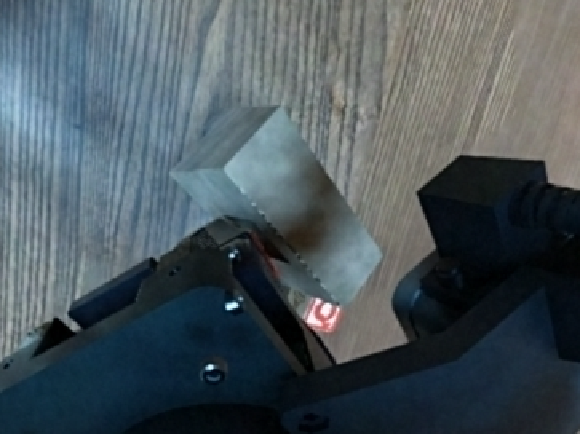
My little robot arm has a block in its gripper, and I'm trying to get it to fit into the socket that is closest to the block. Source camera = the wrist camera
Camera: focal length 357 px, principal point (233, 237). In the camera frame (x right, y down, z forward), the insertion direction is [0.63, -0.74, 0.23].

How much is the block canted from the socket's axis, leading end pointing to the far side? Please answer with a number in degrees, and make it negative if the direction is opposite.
+1
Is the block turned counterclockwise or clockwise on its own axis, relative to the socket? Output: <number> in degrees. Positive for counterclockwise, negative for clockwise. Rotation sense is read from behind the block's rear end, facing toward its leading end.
-7
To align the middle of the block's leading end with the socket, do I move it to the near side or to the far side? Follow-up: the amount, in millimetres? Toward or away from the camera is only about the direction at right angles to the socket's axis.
Hard to tell from this view: probably between 7.0 mm to the near side and 6.0 mm to the far side. I'd look again from closer, or from another side.
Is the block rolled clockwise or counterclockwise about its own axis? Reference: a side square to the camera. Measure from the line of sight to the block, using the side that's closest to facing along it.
Clockwise
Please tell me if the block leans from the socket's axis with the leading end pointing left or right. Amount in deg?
7° right
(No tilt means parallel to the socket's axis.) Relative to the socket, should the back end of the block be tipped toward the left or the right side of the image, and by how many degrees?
Toward the right side, 7 degrees
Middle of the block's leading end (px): (249, 244)
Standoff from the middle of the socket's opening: 4.7 mm
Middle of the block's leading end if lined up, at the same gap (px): (248, 245)
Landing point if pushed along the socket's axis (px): (256, 237)
